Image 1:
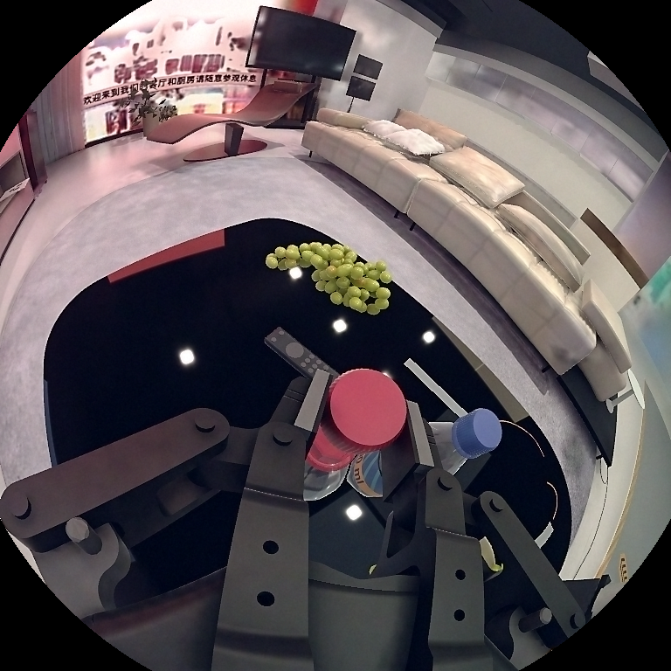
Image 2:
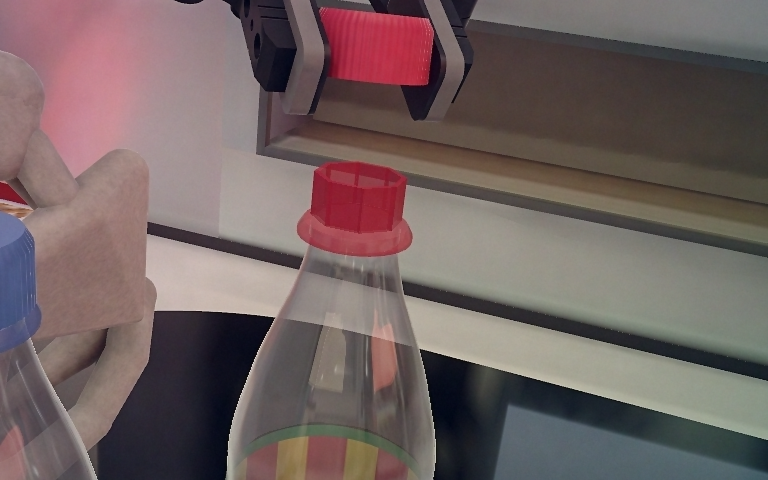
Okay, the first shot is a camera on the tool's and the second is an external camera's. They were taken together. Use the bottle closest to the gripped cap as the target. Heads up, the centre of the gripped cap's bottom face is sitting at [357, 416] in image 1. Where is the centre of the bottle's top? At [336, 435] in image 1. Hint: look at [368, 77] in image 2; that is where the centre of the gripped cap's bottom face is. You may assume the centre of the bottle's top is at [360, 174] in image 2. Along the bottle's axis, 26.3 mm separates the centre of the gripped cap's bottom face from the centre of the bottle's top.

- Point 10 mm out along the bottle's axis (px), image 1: [342, 429]
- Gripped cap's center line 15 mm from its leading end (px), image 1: [369, 406]
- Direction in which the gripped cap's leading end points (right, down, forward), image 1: [-0.19, 0.50, 0.84]
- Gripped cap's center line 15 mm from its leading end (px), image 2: [374, 17]
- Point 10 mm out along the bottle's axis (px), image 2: [364, 138]
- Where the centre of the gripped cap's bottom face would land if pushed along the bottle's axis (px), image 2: [358, 175]
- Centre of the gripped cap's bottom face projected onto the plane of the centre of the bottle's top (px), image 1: [339, 433]
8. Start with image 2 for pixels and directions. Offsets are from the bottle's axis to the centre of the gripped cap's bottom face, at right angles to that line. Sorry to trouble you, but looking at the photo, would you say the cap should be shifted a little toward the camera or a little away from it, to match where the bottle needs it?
away
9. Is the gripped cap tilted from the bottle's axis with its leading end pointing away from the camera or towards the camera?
Towards
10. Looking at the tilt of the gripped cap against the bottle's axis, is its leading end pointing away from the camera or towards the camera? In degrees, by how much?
Towards, 6.2°
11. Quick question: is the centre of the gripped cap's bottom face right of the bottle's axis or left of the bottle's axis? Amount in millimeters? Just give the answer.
Left, 1 mm
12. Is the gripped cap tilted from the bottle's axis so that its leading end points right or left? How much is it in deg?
Right, 0.3°
